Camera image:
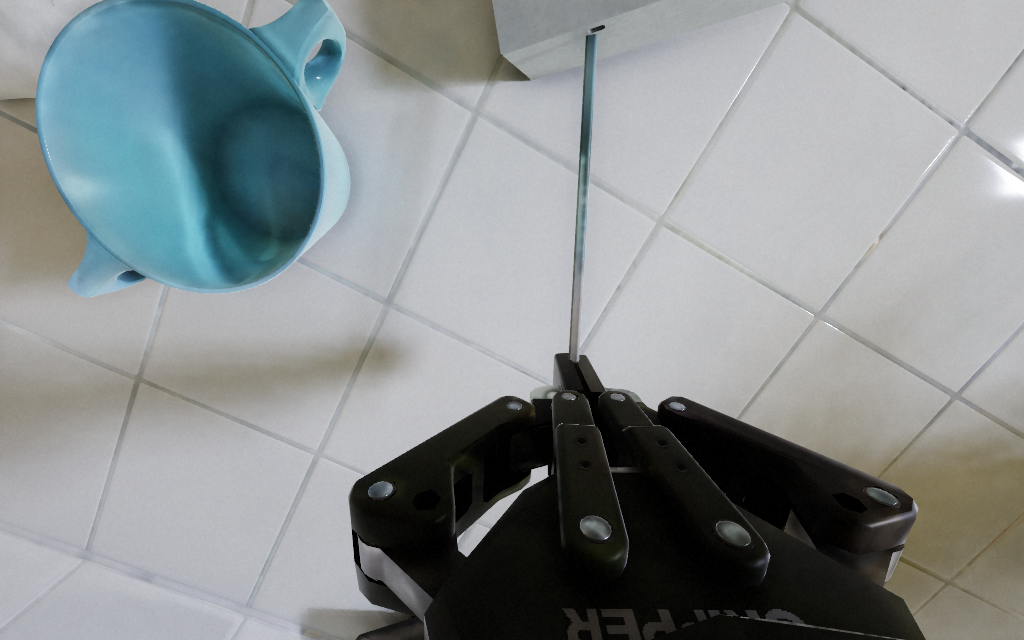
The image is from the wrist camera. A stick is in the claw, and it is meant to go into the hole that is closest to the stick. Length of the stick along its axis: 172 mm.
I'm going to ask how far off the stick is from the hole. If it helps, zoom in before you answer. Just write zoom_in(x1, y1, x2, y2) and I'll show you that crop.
zoom_in(510, 0, 640, 130)
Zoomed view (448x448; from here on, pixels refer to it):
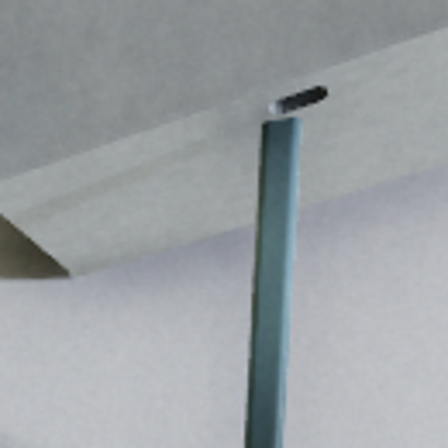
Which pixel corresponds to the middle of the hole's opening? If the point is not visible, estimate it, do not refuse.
(298, 100)
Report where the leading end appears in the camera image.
(281, 126)
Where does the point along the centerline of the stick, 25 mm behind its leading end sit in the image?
(268, 367)
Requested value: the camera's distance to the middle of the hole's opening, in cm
18.2 cm
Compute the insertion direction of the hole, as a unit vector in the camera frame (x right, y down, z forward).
[-0.17, -0.95, -0.28]
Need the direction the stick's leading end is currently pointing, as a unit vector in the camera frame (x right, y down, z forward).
[0.03, -0.99, -0.12]
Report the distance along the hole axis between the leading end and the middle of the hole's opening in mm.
1.3 mm
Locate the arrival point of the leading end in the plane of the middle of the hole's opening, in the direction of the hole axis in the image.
(280, 112)
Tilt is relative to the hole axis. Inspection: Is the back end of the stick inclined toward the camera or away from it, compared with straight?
The back end is inclined 12° toward the camera.
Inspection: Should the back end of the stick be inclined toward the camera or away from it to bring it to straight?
The back end should be inclined 12° away from the camera.
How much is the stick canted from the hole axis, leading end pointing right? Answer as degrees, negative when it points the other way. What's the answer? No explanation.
9
